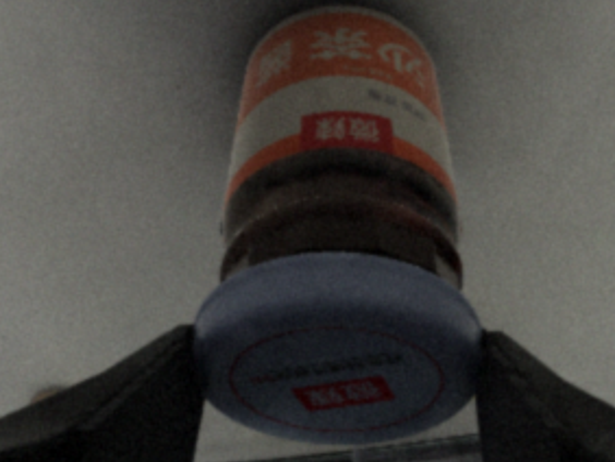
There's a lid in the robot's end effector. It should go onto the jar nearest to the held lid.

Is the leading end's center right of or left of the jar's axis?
left

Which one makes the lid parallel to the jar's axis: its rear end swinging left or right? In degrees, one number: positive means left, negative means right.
-1

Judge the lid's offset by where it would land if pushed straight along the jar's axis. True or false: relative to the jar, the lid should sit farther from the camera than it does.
True

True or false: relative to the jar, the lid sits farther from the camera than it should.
False
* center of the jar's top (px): [341, 323]
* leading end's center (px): [337, 342]
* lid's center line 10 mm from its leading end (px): [336, 383]
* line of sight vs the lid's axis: 58°
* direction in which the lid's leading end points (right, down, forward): [0.02, -0.80, 0.60]
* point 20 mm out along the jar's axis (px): [340, 399]
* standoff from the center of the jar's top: 9 mm
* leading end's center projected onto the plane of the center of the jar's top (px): [337, 309]
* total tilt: 1°
